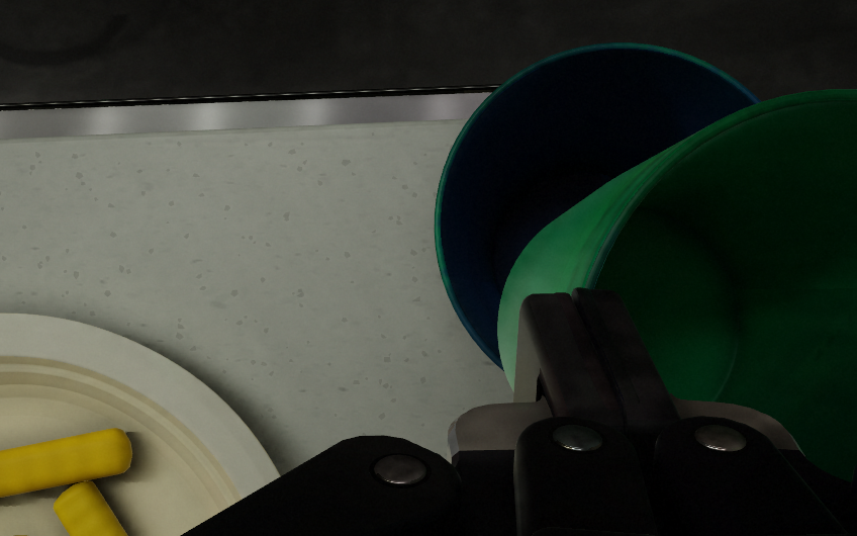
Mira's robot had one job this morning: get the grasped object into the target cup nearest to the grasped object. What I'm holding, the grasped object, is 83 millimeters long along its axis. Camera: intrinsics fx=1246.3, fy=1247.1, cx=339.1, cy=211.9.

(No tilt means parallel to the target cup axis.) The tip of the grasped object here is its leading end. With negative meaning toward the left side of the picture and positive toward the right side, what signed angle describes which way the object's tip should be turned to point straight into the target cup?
+13.1°

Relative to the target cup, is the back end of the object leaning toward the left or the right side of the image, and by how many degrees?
Toward the right side, 13.1 degrees

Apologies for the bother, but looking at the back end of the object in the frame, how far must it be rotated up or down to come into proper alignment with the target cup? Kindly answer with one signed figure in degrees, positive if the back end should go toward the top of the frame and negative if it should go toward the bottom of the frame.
+6.7°

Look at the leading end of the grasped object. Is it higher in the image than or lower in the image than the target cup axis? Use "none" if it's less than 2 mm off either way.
lower

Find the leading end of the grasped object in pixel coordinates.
(620, 326)

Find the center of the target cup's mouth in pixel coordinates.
(622, 225)

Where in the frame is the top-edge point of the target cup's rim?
(617, 48)

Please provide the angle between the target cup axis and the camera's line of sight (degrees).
10.3°

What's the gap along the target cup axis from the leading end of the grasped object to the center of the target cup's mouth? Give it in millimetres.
Can't tell exactly when looking along the axis: probably 0 to 12 mm. A side view would help.

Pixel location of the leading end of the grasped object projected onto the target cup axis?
(628, 220)

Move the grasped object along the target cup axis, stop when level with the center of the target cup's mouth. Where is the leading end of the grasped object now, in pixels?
(614, 328)
